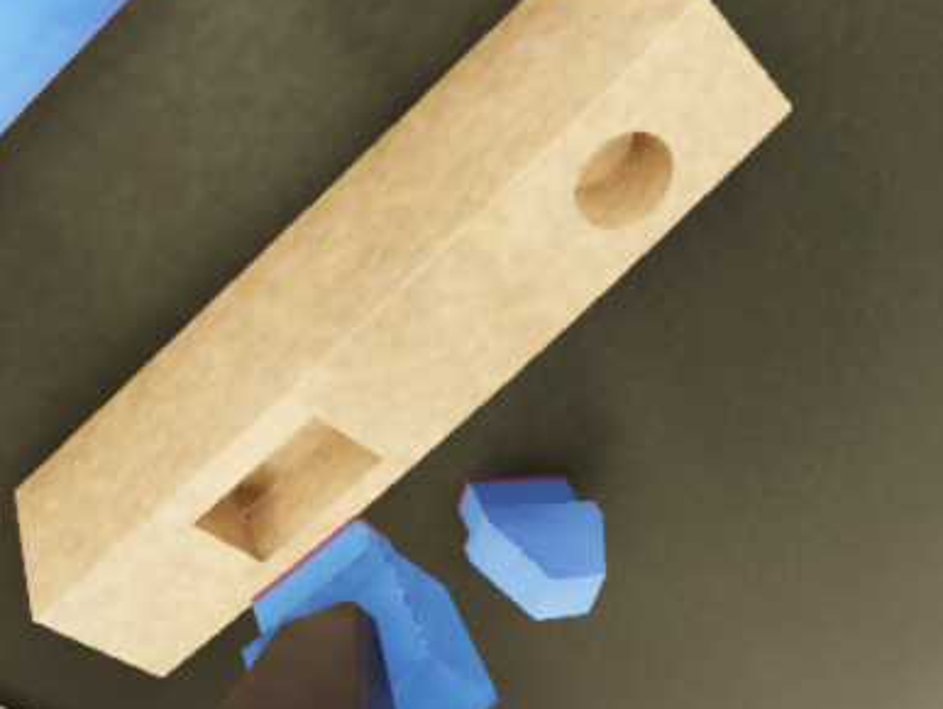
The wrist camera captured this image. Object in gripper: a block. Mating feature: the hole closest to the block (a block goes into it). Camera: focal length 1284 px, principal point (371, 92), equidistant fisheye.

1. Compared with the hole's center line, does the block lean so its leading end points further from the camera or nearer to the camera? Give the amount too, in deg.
5 deg further
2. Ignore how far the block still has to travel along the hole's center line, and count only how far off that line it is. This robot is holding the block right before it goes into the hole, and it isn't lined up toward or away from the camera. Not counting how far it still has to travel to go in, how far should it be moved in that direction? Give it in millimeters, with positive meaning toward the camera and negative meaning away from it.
-2.0 mm
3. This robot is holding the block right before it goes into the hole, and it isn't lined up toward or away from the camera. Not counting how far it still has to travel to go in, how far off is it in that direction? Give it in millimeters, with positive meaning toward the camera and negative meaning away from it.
+2.0 mm
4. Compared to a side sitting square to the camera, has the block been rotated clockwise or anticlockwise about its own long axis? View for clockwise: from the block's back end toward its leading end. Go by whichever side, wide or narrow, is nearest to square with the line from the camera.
Anticlockwise
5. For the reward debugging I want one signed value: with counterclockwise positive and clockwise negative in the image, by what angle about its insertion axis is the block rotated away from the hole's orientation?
-3°
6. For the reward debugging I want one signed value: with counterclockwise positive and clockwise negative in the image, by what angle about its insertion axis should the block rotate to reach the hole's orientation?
3°
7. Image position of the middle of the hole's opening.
(287, 492)
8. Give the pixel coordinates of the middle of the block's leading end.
(324, 572)
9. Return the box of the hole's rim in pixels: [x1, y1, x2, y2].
[190, 414, 383, 563]
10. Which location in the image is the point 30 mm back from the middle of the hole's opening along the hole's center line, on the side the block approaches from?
(354, 665)
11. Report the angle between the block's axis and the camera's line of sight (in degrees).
45
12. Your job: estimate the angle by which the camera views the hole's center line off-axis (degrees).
46
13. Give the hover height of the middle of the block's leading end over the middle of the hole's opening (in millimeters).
16.8
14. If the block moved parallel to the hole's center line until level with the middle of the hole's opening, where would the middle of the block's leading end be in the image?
(288, 480)
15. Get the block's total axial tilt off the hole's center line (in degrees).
5
